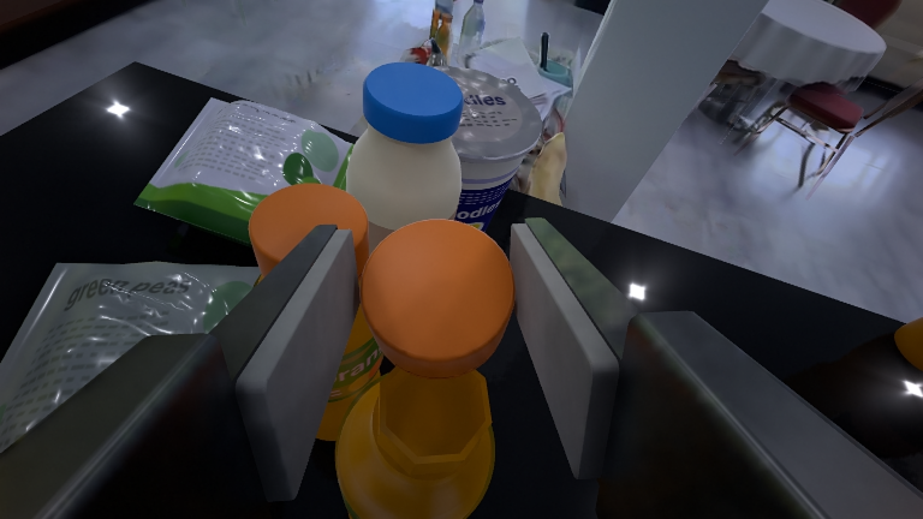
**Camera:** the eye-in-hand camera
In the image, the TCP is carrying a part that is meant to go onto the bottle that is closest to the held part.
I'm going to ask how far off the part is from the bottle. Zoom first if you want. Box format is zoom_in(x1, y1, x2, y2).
zoom_in(260, 149, 630, 519)
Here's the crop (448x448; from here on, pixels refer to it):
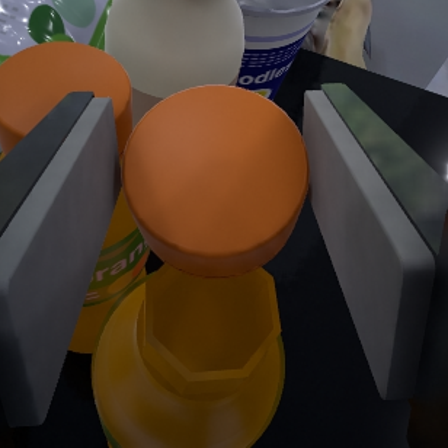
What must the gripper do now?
Tilt the part's top 5 degrees right and 13 degrees away from the camera, pivoting on its bottom. Shift the part 6.2 mm right and 18.1 mm toward the camera. Then push it straight on.
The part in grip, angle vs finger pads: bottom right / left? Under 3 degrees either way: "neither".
neither
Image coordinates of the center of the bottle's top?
(213, 306)
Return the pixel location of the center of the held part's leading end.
(217, 197)
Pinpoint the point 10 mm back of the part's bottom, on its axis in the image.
(216, 178)
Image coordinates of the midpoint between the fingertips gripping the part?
(211, 138)
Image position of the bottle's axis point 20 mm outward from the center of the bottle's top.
(231, 265)
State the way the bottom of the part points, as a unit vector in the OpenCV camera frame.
[-0.04, 0.45, 0.89]
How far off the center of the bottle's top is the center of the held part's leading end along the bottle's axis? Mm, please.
7.7 mm
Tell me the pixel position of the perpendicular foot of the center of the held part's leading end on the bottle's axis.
(219, 292)
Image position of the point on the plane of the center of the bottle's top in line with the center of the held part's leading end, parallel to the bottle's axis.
(212, 215)
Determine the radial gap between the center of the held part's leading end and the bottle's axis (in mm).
19.2 mm
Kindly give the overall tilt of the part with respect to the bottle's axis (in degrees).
14 degrees
